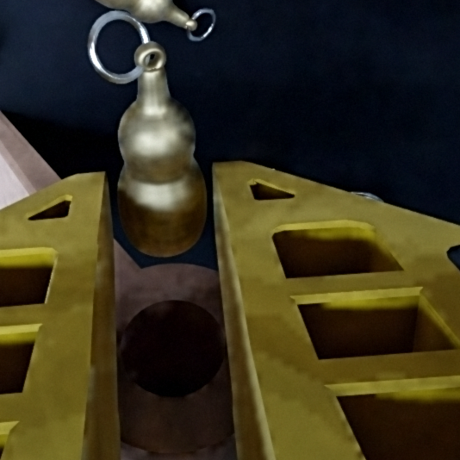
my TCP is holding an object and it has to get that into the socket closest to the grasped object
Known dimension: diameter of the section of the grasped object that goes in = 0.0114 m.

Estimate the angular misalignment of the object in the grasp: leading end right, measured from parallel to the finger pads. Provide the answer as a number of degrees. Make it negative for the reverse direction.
1
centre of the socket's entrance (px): (172, 344)
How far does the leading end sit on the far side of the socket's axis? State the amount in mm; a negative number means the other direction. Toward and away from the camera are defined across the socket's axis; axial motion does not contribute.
-3
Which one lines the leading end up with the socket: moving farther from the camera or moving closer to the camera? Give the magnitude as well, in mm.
3 mm farther
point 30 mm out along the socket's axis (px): (160, 173)
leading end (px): (164, 230)
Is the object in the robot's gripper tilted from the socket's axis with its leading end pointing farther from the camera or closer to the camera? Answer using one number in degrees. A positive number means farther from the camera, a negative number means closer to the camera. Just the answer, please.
-1
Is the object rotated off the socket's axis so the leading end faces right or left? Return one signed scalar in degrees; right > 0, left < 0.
1
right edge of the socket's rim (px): (224, 340)
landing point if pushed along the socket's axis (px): (174, 361)
